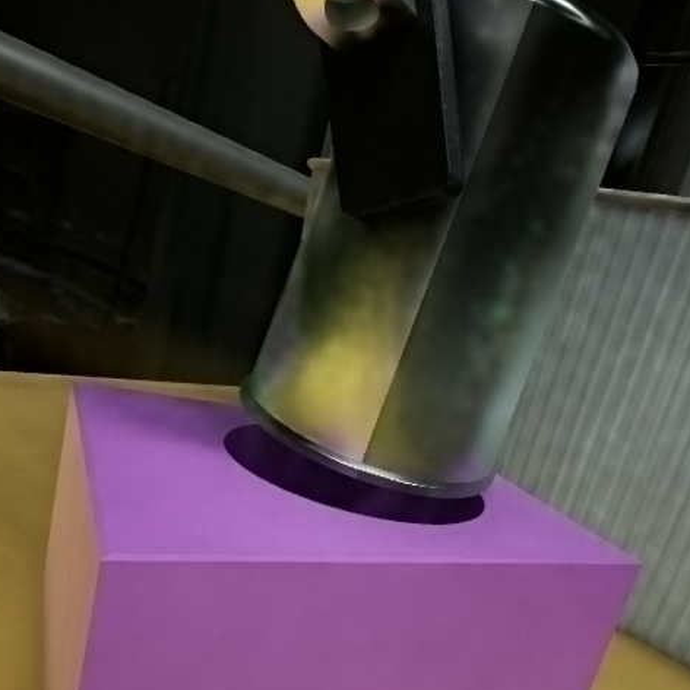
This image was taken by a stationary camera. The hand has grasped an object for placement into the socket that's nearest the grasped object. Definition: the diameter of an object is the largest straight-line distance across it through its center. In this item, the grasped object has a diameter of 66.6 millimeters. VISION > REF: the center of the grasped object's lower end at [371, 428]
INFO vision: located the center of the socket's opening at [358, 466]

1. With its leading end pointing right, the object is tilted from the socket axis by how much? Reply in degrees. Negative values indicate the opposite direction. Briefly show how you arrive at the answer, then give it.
Leading end at [371, 428]
50 mm back along its center line: [444, 231]
If it were straight, that would be at [426, 226]
The difference has a component of 18.5 px right
At about 4.36 px/mm, that's 18.5 / 4.36 = 4.2 mm
Its top leans asin(4.2 / 50) = 5° that way, so its leading end points left
Final answer: -5

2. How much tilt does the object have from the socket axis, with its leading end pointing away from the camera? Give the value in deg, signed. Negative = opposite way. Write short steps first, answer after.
If it were straight, the object would be seen about 78° from end-on
It's seen about 71° from end-on
Its top leans 78 - 71 = 7° toward the camera, so its leading end points away from the camera
Final answer: +7

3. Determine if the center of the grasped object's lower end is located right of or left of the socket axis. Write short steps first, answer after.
Leading end at [371, 428], socket at [358, 466]
Gap along the axis ≈ 10.5 mm
Pushed straight in, it lands at [360, 466]
Its miss has a component of 2.3 px right
Scale that way ≈ 3.89 px/mm
Offset = 2.3 / 3.89 = 0.6 mm
Final answer: Right
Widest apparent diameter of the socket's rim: 269 px
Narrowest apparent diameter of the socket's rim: 76 px
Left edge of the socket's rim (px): [229, 431]
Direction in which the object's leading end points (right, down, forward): [-0.35, 0.87, 0.34]
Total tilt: 8 degrees
